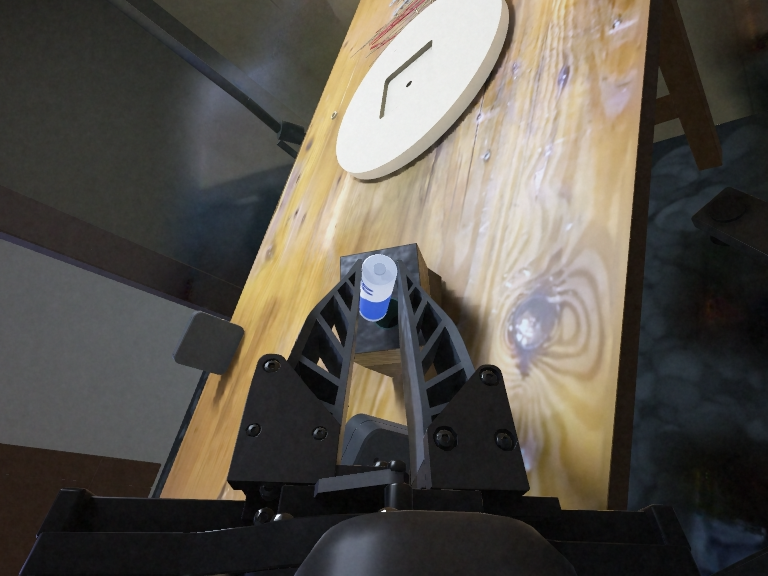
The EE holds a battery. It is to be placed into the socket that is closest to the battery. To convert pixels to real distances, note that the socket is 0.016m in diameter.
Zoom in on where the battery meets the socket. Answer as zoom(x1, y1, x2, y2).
zoom(280, 240, 410, 370)
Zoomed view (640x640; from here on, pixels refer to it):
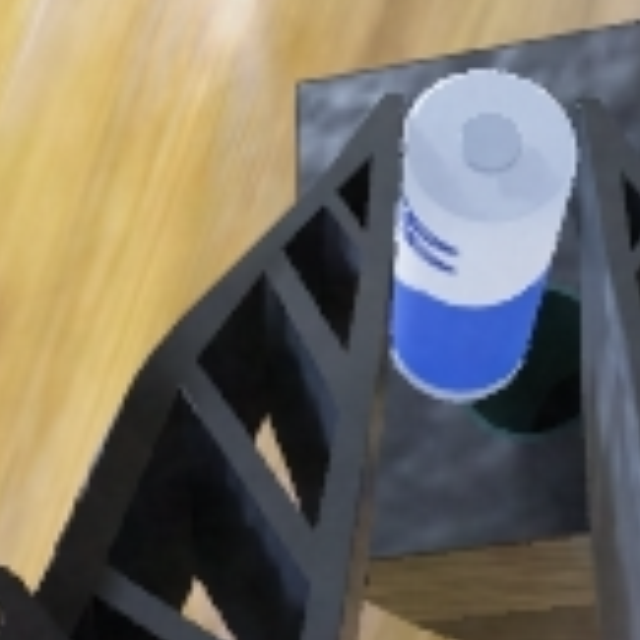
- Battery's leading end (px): (458, 337)
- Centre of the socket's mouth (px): (531, 360)
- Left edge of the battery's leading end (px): (388, 335)
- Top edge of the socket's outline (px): (531, 288)
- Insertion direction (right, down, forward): [0.27, 0.34, 0.90]
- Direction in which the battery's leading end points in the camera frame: [-0.08, 0.36, 0.93]
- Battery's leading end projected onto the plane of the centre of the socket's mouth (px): (475, 354)

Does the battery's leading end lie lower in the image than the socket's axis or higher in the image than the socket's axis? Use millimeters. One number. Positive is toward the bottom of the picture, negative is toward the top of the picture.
-1.1

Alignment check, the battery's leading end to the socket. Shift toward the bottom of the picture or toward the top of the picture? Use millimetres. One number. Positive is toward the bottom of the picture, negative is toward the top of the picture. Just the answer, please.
+1.1
